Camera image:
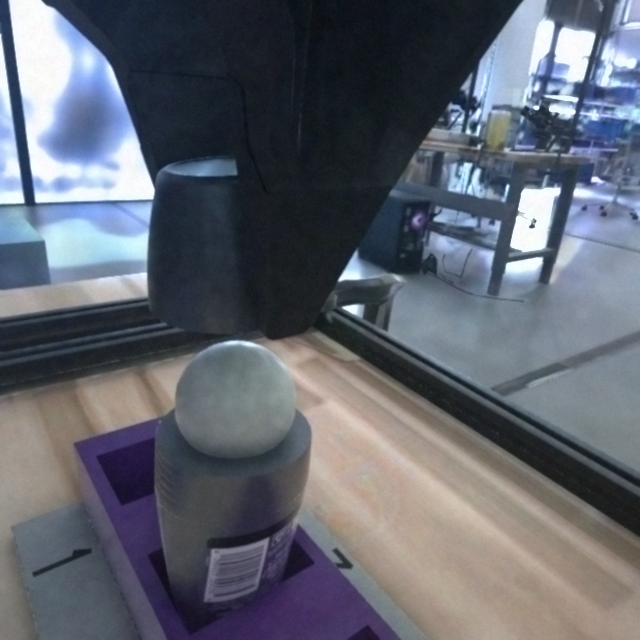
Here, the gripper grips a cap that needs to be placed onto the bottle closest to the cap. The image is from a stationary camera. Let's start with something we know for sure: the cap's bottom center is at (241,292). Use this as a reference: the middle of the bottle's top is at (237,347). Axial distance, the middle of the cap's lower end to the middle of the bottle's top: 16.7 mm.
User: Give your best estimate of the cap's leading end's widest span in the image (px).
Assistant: 183 px
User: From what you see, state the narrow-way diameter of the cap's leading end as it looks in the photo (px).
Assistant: 71 px
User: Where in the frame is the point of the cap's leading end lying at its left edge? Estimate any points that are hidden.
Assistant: (150,299)
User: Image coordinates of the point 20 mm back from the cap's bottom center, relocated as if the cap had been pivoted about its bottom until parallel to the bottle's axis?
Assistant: (243,213)
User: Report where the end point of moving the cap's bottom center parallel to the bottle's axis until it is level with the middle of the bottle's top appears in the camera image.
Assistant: (241,352)
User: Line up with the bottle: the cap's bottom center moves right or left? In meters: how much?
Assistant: left, 0.0010 m
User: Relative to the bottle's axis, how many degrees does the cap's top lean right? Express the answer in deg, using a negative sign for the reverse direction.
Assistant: -6
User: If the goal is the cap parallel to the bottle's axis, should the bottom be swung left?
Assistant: yes
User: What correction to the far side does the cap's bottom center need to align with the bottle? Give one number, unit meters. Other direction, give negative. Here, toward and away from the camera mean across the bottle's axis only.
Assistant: 0.0028
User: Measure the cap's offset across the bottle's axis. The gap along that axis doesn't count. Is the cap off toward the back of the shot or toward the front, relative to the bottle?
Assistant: Toward the front
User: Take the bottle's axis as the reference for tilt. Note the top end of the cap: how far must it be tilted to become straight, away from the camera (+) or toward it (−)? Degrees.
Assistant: 2°
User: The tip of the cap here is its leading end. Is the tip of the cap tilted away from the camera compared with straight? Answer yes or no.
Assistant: yes
